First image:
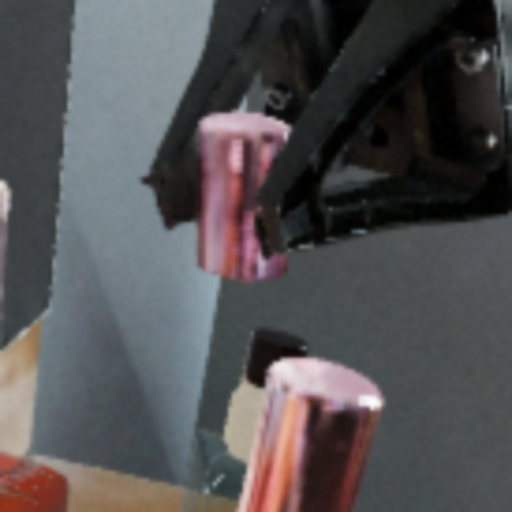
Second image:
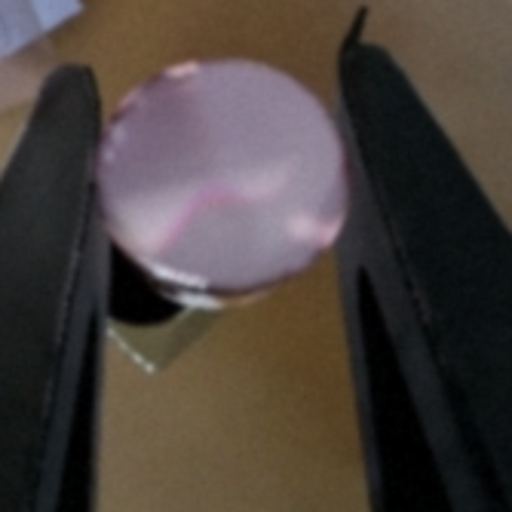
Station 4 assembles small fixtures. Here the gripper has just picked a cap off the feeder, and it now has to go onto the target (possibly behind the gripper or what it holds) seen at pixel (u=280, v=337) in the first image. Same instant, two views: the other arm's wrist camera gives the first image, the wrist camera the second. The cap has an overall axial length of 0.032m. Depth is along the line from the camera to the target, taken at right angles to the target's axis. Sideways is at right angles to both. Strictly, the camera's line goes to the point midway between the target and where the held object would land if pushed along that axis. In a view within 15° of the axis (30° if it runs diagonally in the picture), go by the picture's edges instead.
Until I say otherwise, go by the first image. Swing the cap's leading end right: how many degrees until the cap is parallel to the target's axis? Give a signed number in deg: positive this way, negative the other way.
-5
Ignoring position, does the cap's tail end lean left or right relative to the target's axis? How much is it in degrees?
left, 5°
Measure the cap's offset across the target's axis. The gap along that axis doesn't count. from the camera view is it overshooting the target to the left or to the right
to the left
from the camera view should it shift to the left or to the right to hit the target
to the right
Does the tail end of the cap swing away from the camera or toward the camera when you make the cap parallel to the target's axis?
away
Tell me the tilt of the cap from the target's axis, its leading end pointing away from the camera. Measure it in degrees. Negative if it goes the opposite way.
7
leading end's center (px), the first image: [240, 266]
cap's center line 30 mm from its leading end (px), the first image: [246, 124]
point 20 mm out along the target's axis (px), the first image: [297, 247]
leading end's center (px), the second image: [215, 215]
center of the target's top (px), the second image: [139, 275]
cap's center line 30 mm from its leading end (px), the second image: [222, 173]
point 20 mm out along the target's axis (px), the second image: [127, 295]
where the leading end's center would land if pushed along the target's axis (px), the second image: [214, 210]
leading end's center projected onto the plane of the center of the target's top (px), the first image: [230, 328]
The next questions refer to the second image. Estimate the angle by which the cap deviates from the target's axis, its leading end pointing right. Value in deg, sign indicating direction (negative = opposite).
-1
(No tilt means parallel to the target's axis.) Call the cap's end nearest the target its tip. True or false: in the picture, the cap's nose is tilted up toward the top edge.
False
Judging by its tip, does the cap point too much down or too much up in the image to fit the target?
down
